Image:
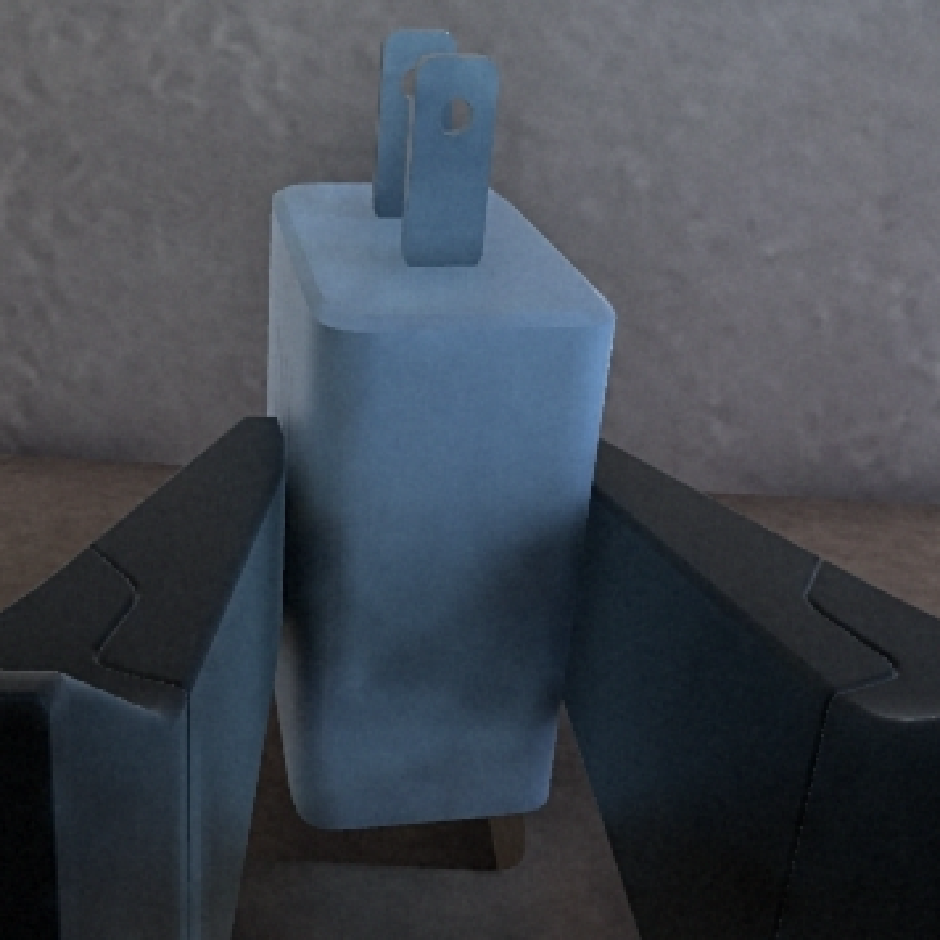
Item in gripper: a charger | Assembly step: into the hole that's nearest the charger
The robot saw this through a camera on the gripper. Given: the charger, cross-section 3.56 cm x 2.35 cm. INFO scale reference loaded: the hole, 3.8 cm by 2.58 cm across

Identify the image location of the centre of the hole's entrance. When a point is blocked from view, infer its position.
(375, 713)
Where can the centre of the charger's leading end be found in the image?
(389, 685)
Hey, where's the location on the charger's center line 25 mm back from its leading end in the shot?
(405, 469)
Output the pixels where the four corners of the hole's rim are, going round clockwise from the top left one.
(259, 596), (481, 608), (535, 873), (229, 858)
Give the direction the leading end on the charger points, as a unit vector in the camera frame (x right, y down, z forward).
[-0.04, 0.94, 0.35]
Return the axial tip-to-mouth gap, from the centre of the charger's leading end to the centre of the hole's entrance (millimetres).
2.2
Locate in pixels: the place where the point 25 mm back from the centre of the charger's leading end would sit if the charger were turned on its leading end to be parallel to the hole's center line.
(408, 462)
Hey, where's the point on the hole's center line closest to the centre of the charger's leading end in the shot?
(377, 694)
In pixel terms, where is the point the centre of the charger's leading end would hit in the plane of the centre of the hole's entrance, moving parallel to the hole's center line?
(388, 704)
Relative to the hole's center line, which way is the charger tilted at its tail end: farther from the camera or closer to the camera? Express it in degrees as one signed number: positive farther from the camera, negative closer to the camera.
-3
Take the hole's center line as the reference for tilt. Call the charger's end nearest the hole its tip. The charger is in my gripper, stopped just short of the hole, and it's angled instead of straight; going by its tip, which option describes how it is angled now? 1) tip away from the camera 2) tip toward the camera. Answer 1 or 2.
1
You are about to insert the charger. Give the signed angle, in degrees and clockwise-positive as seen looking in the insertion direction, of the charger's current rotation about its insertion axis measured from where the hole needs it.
-9°
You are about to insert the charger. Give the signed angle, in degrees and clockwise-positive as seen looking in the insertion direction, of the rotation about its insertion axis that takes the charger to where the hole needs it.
+9°
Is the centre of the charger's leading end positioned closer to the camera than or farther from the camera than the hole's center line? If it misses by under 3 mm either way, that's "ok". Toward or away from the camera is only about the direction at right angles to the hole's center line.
ok
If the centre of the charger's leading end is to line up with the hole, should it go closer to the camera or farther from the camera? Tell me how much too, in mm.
1.5 mm closer
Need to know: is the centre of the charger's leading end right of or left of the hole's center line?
right
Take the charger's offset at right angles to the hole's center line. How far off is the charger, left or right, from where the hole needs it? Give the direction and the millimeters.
1.1 mm right
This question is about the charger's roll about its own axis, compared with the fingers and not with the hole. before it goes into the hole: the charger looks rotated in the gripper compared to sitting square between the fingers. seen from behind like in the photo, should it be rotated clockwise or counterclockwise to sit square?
clockwise
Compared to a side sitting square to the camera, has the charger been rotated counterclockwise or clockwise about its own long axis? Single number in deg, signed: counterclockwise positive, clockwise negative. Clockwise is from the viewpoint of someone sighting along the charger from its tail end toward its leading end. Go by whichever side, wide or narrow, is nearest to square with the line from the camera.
14
